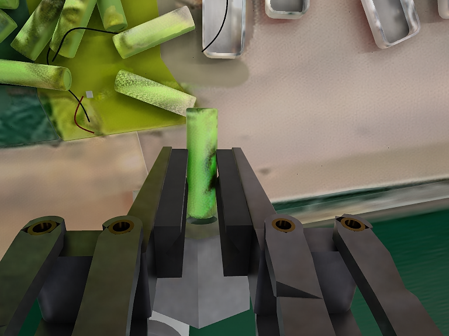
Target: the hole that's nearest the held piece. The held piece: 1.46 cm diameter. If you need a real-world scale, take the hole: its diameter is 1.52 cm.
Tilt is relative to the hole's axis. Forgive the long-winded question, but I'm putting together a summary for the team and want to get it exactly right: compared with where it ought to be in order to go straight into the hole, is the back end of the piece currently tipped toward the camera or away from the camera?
Toward
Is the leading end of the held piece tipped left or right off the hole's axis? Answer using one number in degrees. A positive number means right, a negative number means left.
-1
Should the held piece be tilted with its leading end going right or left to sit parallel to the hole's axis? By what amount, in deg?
1° right
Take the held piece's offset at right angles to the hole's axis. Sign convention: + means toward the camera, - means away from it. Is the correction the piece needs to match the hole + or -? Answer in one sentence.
The correction is +.
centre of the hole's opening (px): (201, 219)
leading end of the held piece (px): (201, 213)
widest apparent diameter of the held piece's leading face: 30 px
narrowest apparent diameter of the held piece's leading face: 11 px
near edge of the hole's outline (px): (201, 224)
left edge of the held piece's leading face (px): (187, 213)
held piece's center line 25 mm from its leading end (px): (202, 165)
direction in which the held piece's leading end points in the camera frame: [-0.02, 0.98, 0.22]
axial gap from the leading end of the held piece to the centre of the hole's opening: 2 mm
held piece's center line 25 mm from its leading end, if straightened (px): (201, 164)
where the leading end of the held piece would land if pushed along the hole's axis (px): (201, 216)
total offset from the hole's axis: 4 mm
